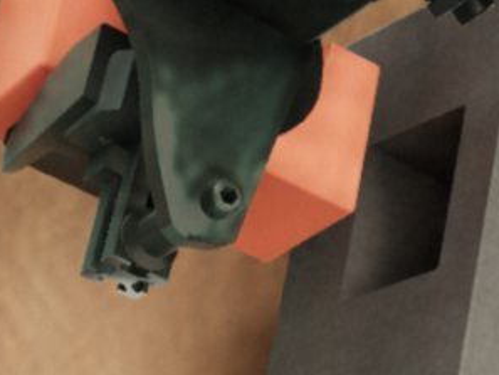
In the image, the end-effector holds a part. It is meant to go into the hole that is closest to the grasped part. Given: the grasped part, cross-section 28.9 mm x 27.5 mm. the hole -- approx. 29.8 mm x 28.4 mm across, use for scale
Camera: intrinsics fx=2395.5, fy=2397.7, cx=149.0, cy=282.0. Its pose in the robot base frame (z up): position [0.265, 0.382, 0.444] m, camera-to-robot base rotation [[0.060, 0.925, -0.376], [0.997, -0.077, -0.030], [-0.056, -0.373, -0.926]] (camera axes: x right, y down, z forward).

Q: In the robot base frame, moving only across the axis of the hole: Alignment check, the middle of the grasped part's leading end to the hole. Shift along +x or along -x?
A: +x

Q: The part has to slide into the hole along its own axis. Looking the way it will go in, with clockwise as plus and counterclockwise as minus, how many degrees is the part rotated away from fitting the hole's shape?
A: -6°

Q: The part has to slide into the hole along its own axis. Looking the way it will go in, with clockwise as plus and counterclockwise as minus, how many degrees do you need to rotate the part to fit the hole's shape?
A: +6°

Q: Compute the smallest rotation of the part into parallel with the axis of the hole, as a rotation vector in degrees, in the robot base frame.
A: [-2, 2, 2]

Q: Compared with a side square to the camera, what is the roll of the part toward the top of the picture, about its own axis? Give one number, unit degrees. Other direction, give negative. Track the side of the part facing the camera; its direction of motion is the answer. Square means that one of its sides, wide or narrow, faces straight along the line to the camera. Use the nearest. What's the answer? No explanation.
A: +33

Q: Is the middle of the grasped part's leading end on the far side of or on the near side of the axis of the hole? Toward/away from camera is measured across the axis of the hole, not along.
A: far side

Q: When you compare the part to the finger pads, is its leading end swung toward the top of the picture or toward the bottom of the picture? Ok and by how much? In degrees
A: 0 degrees

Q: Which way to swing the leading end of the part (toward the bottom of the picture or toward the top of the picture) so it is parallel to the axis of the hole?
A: up

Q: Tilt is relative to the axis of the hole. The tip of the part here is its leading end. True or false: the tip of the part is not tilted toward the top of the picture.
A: True

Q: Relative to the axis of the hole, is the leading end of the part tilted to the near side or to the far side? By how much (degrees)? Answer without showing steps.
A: near side, 3 degrees

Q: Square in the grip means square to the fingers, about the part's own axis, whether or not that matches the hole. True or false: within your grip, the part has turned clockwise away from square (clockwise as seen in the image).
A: False

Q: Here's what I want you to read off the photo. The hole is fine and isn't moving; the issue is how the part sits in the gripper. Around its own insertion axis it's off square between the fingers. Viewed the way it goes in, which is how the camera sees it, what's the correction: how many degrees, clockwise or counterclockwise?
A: 2 degrees clockwise
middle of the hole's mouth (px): (401, 205)
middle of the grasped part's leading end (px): (324, 166)
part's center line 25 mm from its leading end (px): (201, 107)
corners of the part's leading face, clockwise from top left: (294, 124), (382, 65), (356, 212), (267, 265)
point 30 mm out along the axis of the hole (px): (255, 140)
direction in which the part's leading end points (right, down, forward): [0.85, 0.38, 0.37]
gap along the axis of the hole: 10.6 mm
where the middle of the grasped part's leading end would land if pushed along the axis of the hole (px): (373, 188)
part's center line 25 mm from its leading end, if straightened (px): (202, 112)
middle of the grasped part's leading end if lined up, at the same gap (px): (351, 183)
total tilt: 4 degrees
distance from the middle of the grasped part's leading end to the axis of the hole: 11.4 mm
